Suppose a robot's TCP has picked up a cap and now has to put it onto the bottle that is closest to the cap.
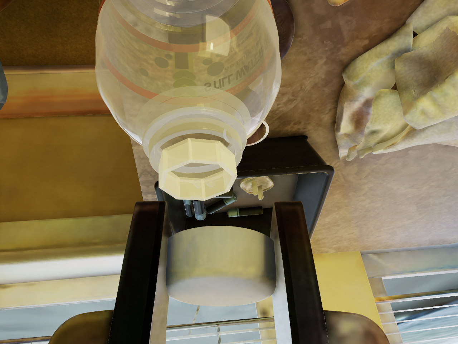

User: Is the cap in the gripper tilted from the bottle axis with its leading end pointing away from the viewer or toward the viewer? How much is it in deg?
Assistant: Toward, 1°

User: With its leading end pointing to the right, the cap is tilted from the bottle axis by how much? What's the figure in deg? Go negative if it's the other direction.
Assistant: 5

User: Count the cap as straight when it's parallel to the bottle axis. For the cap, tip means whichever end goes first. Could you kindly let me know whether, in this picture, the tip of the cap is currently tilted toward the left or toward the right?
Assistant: The tip is tilted toward the right.

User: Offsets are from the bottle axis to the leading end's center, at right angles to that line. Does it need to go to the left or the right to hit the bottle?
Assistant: left

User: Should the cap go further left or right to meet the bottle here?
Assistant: left

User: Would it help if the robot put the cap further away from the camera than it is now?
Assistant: Yes

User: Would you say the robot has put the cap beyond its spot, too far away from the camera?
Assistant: No

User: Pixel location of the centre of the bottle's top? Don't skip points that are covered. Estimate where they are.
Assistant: (197, 181)

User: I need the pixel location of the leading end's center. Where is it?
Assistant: (219, 249)

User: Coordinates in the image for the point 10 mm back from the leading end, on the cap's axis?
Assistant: (219, 289)

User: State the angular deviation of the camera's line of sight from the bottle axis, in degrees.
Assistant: 58°

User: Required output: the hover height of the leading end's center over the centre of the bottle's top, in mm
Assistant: 23.4 mm

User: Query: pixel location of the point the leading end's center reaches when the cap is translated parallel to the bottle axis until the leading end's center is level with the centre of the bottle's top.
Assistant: (212, 170)

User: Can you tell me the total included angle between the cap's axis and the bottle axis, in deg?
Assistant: 5°

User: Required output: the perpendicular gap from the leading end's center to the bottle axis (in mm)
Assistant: 6.8 mm
